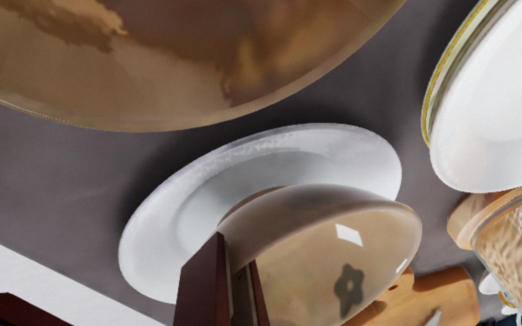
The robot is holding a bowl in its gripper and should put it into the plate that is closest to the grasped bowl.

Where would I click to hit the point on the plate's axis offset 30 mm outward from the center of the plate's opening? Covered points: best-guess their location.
(285, 277)

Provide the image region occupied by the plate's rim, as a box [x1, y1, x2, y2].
[124, 130, 396, 303]

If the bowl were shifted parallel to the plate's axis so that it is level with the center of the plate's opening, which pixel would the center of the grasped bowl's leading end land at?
(258, 214)

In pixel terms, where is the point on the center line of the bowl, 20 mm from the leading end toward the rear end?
(278, 252)

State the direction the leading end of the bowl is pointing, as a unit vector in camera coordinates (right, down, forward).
[-0.38, -0.65, 0.66]

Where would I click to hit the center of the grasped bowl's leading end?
(261, 223)

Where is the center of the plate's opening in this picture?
(267, 233)

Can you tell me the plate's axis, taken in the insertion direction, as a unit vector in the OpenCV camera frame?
[-0.28, -0.71, 0.65]

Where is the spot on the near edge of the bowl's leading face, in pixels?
(250, 195)

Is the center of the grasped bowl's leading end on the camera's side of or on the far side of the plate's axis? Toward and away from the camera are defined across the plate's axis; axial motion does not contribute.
camera's side

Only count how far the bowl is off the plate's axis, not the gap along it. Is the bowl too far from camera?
No

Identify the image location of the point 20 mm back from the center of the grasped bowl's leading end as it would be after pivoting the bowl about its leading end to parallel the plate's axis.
(274, 253)

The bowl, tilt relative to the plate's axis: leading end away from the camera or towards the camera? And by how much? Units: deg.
1 degree away

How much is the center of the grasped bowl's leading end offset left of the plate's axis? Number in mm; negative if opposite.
0.5
